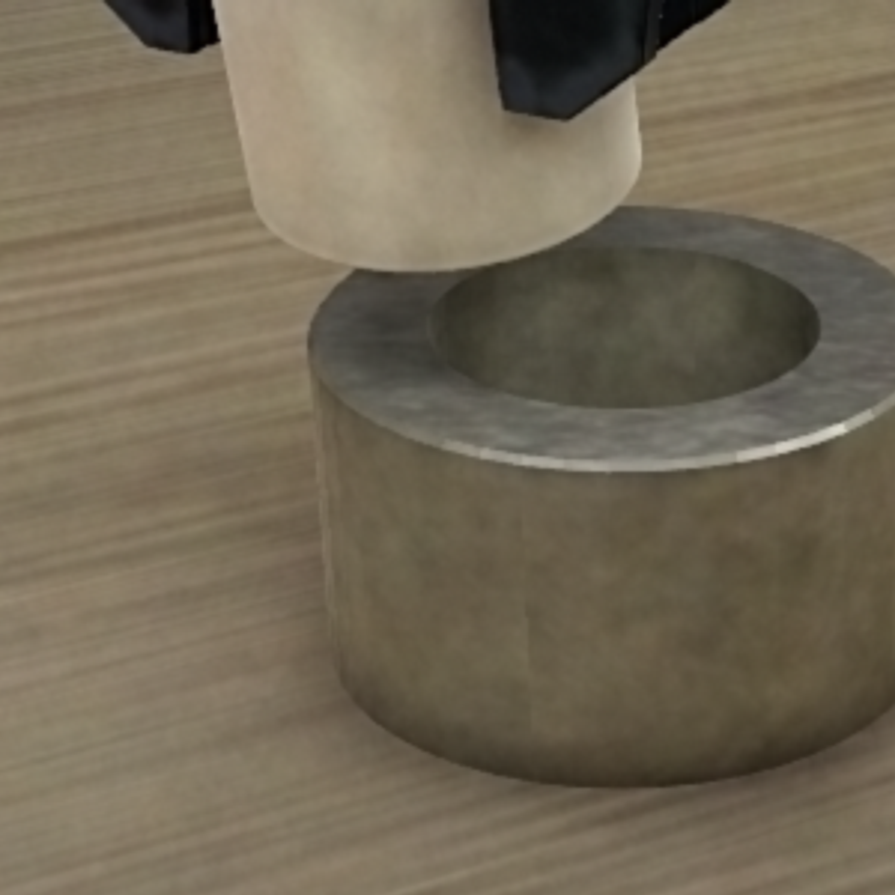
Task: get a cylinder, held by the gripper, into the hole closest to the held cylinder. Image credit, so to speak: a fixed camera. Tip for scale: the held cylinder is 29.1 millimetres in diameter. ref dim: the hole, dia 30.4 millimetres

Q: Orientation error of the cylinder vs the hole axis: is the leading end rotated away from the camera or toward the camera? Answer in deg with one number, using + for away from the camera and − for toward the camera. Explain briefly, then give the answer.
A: If it were straight, the cylinder would be seen about 68° from end-on
It's seen about 61° from end-on
Its upper end leans 68 - 61 = 7° toward the camera, so its leading end points away from the camera
Answer: 7

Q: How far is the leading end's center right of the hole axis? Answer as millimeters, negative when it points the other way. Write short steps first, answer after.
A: Leading end at (448, 173), hole at (625, 323)
Gap along the axis ≈ 12.4 mm
Pushed straight in, it lands at (456, 324)
Its miss has a component of 169.1 px left
Scale that way ≈ 13.04 px/mm
Offset = 169.1 / 13.04 = 13.0 mm
Answer: -13.0

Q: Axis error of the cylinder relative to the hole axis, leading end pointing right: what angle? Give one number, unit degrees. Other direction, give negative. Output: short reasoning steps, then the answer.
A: Leading end at (448, 173)
10 mm back along its center line: (429, 53)
If it were straight, that would be at (442, 45)
The difference has a component of 12.3 px left
At about 13.82 px/mm, that's 12.3 / 13.82 = 0.9 mm
Its upper end leans asin(0.9 / 10) = 5° that way, so its leading end points right
Answer: 5
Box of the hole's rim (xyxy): [426, 246, 819, 408]
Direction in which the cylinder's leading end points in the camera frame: [0.02, 0.78, 0.63]
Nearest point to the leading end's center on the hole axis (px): (622, 172)
